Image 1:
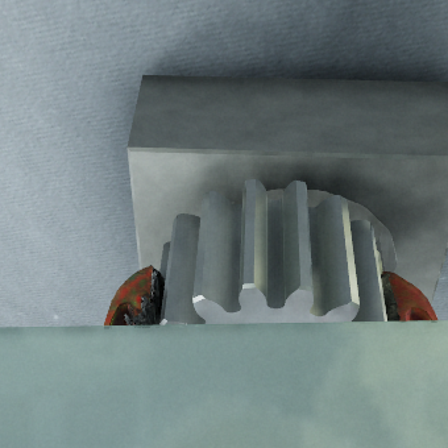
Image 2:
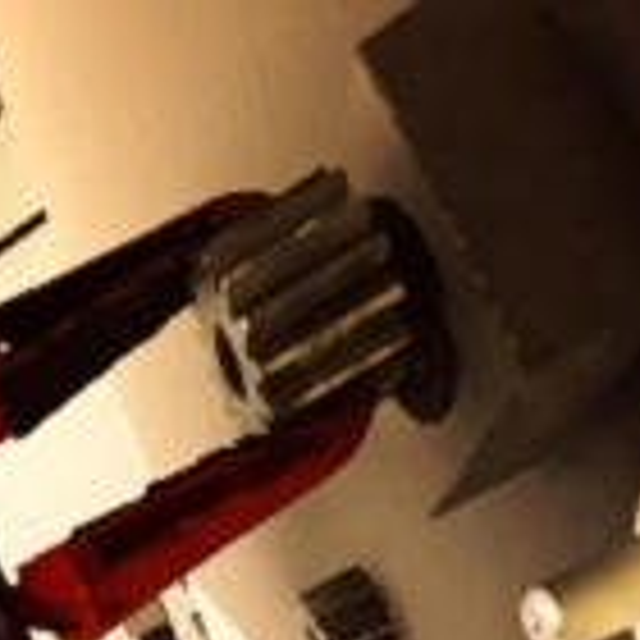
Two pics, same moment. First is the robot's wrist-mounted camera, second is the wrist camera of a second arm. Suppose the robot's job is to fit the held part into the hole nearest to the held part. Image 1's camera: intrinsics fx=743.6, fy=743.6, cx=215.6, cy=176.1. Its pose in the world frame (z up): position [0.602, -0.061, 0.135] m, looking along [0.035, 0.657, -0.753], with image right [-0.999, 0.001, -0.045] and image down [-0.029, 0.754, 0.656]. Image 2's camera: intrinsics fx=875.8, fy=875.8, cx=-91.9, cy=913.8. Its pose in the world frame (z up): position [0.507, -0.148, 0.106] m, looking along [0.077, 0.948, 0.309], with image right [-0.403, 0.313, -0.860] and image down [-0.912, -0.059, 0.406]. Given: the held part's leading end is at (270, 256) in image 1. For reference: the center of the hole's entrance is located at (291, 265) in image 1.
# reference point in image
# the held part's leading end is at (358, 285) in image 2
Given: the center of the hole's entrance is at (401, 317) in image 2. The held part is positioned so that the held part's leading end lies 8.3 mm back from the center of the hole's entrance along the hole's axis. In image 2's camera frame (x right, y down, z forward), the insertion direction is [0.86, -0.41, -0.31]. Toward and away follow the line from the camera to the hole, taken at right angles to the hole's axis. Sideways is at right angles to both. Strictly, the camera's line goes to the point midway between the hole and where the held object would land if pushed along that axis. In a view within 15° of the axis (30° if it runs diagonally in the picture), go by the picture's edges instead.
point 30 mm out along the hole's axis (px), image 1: (296, 386)
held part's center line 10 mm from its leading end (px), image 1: (270, 295)
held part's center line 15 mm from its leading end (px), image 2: (281, 332)
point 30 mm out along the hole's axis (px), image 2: (256, 403)
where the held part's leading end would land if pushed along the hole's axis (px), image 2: (402, 258)
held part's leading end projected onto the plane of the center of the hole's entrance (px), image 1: (269, 226)

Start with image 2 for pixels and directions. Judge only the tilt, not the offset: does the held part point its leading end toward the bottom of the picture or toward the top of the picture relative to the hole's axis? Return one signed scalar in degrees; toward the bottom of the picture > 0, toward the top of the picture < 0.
0

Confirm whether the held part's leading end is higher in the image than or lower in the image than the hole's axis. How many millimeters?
9.3 mm higher

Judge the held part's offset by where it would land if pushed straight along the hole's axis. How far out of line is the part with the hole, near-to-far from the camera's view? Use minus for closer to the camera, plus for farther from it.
-8.7 mm

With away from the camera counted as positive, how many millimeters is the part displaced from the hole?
-8.7 mm

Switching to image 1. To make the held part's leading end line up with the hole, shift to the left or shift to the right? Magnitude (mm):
4.3 mm right

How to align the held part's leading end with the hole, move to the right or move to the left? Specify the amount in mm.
4.3 mm right
